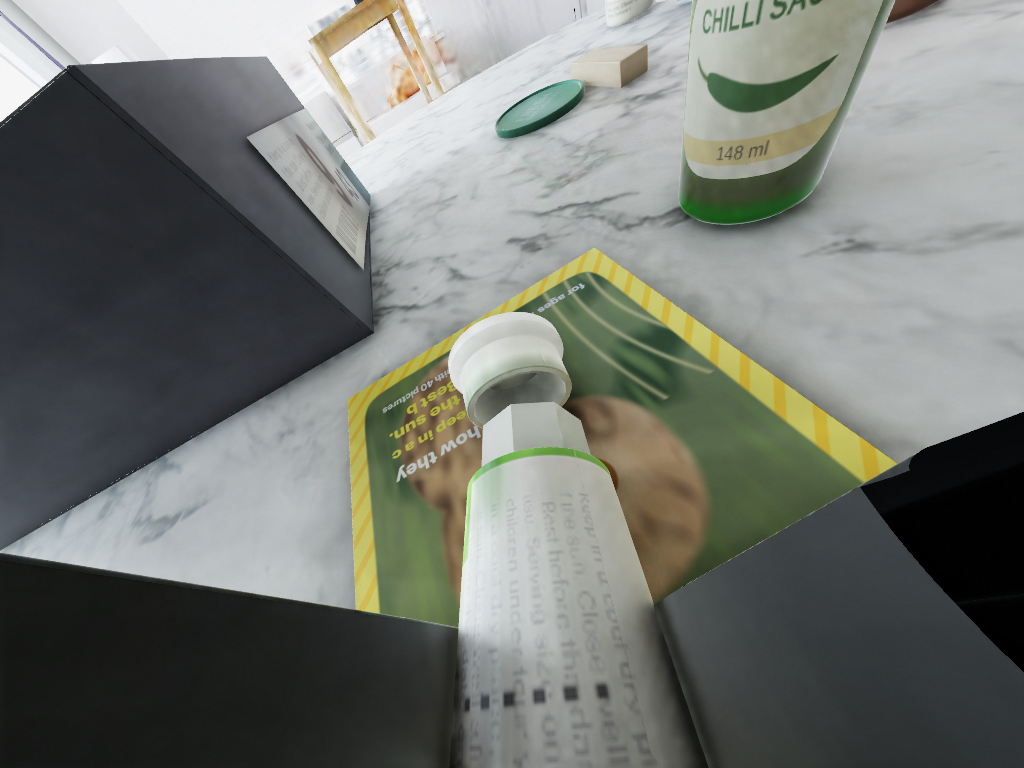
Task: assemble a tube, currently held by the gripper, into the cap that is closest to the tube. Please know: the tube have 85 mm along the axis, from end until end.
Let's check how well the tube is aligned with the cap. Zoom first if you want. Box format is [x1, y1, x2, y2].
[290, 178, 880, 768]
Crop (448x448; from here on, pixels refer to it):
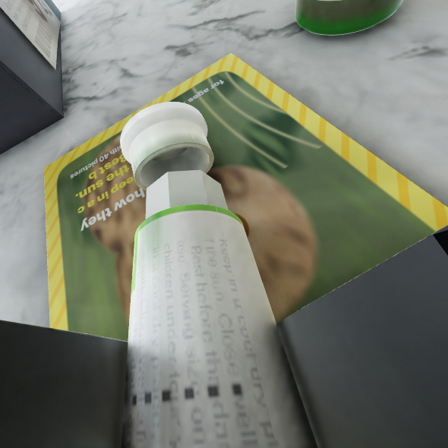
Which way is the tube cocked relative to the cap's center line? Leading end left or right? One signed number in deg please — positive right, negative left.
9.0
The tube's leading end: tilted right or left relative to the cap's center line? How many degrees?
right, 9.0°
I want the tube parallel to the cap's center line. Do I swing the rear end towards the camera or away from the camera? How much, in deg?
away, 13.4°
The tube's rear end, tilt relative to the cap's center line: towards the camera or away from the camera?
towards
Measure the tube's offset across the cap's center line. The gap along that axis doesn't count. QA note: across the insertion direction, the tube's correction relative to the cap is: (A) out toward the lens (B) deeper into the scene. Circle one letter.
B
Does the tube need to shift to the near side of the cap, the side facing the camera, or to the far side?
far
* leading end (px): [183, 195]
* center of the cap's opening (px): [175, 170]
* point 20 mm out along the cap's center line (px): [193, 224]
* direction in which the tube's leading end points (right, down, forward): [-0.05, -0.66, 0.75]
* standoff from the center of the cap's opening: 11.3 mm
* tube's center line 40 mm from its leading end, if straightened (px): [240, 362]
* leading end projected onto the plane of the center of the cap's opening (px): [173, 167]
